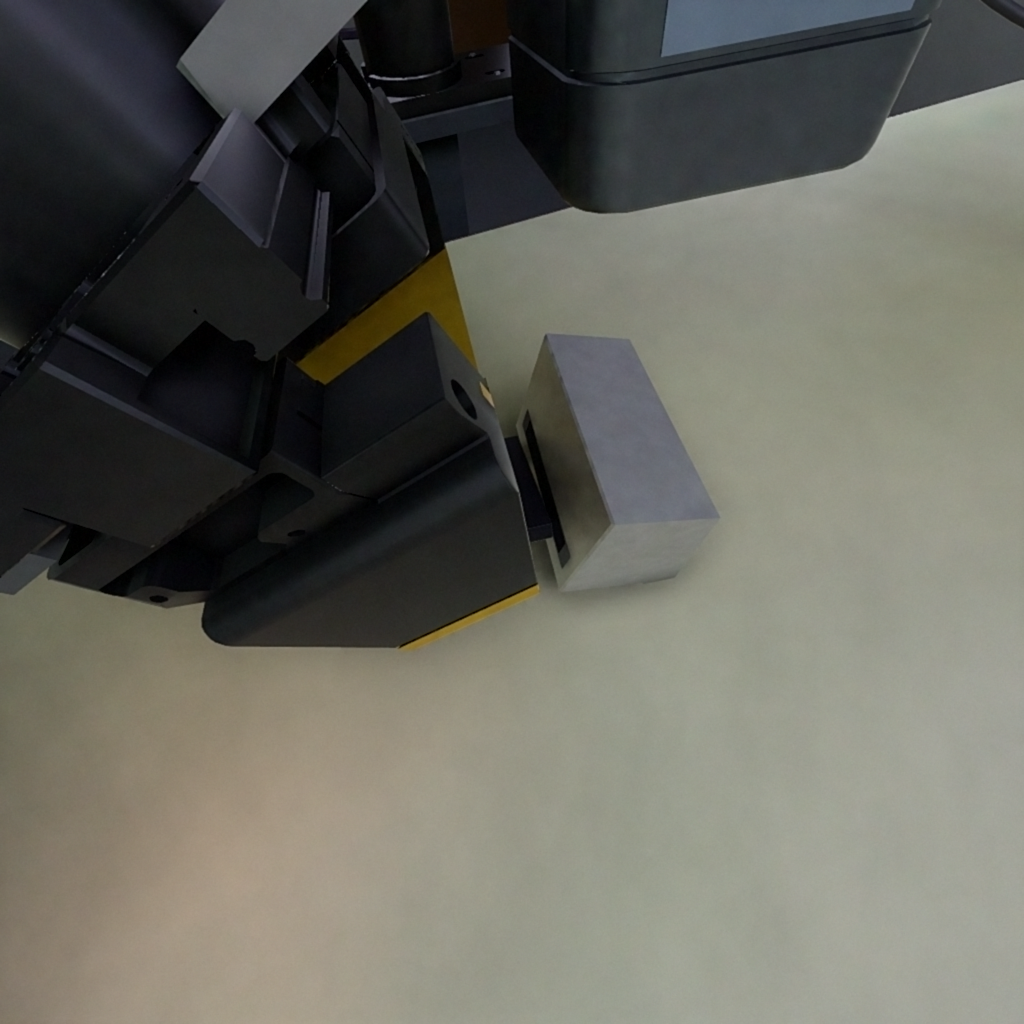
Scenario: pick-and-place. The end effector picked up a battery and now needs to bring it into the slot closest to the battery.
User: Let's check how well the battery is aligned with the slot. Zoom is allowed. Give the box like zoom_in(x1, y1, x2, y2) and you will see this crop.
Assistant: zoom_in(420, 400, 640, 620)
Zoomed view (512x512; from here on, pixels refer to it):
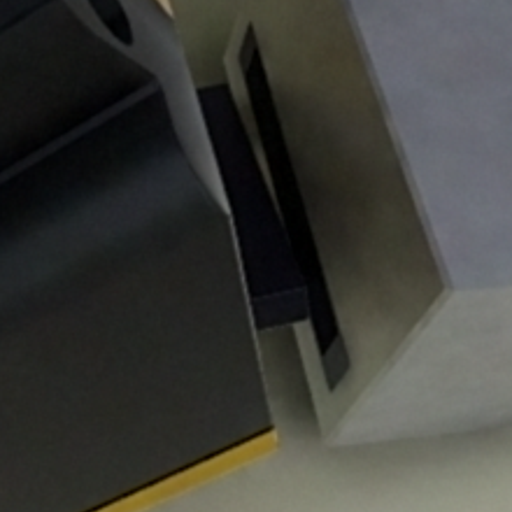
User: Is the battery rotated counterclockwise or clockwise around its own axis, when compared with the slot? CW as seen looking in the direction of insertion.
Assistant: counterclockwise
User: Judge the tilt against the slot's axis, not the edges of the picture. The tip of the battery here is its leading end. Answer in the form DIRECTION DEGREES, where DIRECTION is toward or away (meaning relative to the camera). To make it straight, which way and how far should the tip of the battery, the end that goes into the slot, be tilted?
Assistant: away 12
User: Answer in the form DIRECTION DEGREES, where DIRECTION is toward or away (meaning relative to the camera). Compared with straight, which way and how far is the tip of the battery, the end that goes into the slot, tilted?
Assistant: toward 12
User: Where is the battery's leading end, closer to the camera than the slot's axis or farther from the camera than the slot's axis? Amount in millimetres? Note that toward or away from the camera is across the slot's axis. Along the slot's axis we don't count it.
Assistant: farther, 0.9 mm
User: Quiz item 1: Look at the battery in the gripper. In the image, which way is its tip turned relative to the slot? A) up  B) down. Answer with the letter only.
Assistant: A
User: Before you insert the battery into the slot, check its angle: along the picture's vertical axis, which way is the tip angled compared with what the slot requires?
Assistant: Up
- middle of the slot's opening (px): [287, 191]
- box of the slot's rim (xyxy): [245, 45, 339, 358]
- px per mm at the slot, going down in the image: 7.2
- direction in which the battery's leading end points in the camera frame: [0.98, -0.21, 0.06]
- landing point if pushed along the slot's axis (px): [284, 187]
